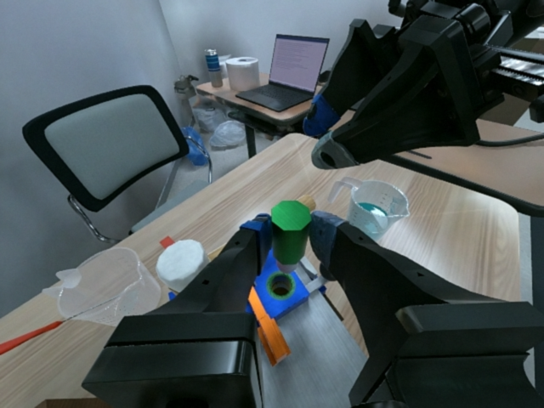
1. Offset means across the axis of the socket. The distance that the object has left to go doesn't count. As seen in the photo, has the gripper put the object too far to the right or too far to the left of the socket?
It has put it too far to the right.
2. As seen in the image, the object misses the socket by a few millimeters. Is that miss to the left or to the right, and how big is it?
To the right, 4.8 mm
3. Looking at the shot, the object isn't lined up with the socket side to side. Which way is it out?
Right
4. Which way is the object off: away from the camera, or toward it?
away
